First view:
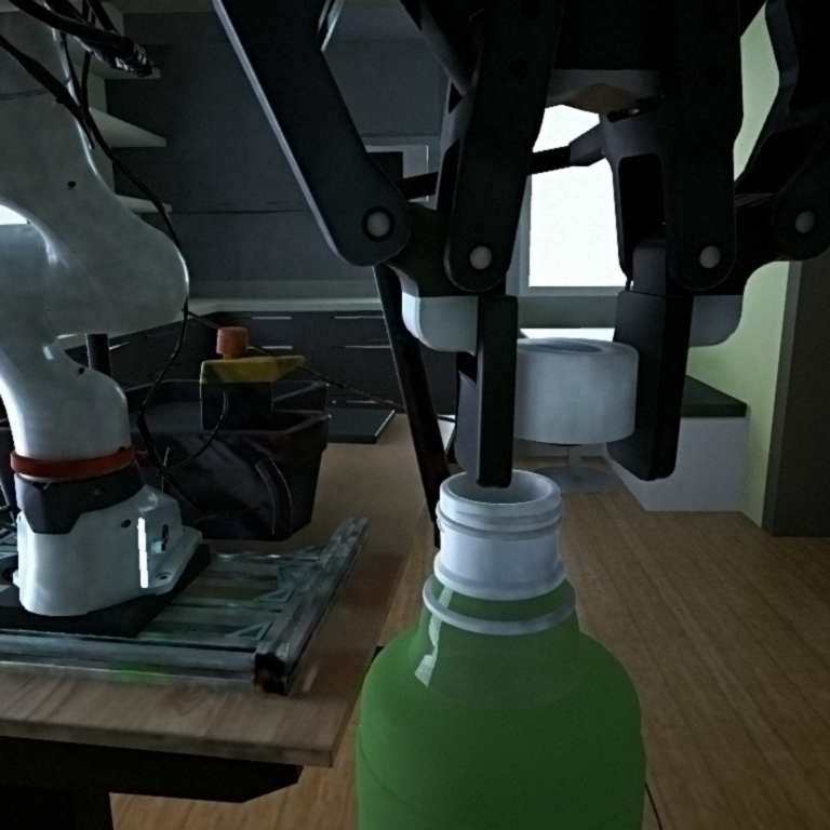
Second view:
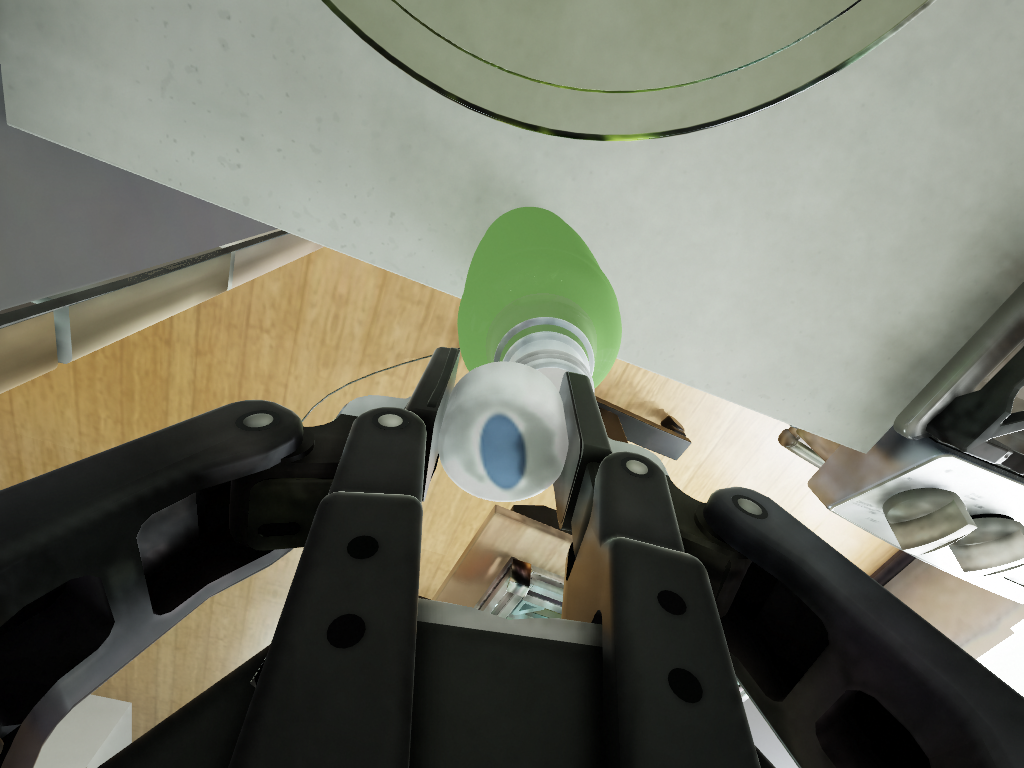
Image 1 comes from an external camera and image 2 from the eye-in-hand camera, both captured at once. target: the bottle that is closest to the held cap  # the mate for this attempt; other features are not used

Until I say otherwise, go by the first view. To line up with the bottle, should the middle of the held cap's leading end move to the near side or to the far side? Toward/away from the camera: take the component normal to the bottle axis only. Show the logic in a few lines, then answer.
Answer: The first view: leading end at [560, 425], bottle at [499, 485]
The second view: leading end at [505, 414], bottle at [549, 402]
Let g be the gap along the axis, d the offset away from the first view's camera, and s the offset to the right in the first view
s ≈ 12.6 mm
In the first view it looks 13.1 mm out along the axis: 0.95 g + 0.32 d - 0.01 s = 13.1
In the second view it looks -11.5 mm across the axis (right is positive): -0.61 d - 0.79 s = -11.5
Solving: g = 13.1 mm, d = 2.5 mm
So: near side
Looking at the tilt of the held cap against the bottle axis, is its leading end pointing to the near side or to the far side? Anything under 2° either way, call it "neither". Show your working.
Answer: Leading end at [560, 425]
10 mm back along its center line: [562, 378]
If it were straight, that would be at [562, 378]
The difference has a component of 0.1 px to the near side
At about 0.84 px/mm, that's 0.1 / 0.84 = 0.1 mm
Its rear end leans asin(0.1 / 10) = 1° that way, so its leading end points to the far side
So: neither
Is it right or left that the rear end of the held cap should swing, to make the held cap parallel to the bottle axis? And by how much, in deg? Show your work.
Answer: Leading end at [560, 425]
10 mm back along its center line: [562, 378]
If it were straight, that would be at [562, 378]
The difference has a component of 0.6 px right
At about 4.87 px/mm, that's 0.6 / 4.87 = 0.1 mm
Its rear end leans asin(0.1 / 10) = 1° that way, so its leading end points left
So: 1° left
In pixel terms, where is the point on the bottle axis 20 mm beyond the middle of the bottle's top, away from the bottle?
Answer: [501, 394]
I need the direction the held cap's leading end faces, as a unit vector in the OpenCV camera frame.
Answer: [0.00, 0.97, 0.23]
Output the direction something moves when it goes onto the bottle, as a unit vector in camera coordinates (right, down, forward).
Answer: [0.01, 0.97, 0.22]
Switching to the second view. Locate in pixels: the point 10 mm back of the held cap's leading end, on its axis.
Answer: [504, 436]
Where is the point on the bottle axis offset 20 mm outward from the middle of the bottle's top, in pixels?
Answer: [554, 442]
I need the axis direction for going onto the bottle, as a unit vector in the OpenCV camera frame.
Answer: [0.01, -0.46, 0.89]
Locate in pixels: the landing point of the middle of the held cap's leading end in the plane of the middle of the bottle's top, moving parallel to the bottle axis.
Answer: [506, 390]
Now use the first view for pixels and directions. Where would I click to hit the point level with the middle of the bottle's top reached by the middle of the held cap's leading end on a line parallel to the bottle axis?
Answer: [558, 484]
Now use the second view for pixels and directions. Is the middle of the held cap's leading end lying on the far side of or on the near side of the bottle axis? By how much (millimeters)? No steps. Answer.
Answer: 4.5 mm to the near side
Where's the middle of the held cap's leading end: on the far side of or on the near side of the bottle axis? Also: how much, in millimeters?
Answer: 4.5 mm to the near side
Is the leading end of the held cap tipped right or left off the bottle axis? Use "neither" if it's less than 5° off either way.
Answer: neither
